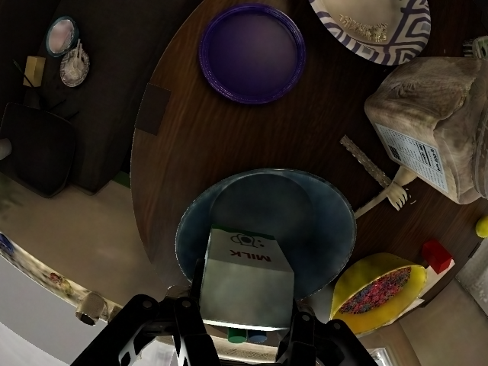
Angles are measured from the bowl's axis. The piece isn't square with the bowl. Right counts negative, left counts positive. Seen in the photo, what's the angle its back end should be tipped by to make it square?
5°
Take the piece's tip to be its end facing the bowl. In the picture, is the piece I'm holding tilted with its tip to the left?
Yes
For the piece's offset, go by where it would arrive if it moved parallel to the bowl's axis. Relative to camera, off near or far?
Near
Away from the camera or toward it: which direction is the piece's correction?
Away from the camera.
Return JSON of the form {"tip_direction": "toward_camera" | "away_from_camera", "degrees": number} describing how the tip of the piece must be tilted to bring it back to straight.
{"tip_direction": "toward_camera", "degrees": 15}
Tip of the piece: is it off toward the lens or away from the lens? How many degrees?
Away from the lens, 15°
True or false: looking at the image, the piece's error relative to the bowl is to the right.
False
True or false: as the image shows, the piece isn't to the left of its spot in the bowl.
False
